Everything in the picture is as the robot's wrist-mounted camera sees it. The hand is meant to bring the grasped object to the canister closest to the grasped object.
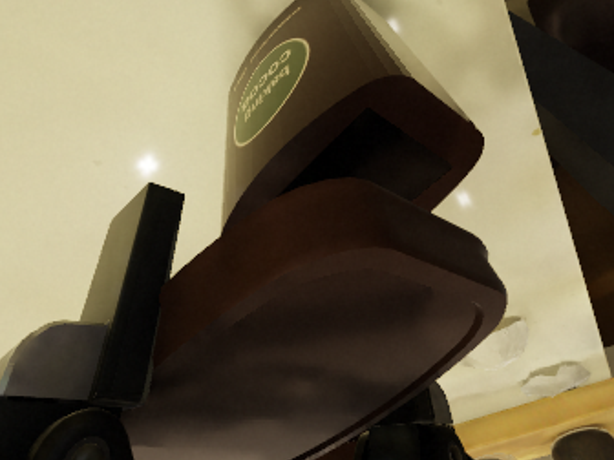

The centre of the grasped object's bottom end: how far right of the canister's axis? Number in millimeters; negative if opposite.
-26
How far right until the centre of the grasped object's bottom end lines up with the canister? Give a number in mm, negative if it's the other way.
+26
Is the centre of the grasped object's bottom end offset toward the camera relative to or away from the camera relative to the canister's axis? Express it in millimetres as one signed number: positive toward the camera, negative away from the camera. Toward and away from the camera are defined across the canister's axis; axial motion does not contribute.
+8
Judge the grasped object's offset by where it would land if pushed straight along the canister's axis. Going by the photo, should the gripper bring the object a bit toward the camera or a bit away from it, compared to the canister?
A bit away from the camera, 8 mm.
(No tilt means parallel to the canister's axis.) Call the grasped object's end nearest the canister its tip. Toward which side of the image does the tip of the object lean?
Left
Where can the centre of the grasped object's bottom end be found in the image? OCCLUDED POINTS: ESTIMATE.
(276, 344)
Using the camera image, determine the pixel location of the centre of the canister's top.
(345, 199)
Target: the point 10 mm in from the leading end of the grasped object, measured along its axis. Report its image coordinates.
(285, 391)
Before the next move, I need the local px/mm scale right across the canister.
2.9
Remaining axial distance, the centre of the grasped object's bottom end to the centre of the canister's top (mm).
47 mm
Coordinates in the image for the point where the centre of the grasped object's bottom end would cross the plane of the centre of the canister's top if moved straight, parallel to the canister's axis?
(266, 197)
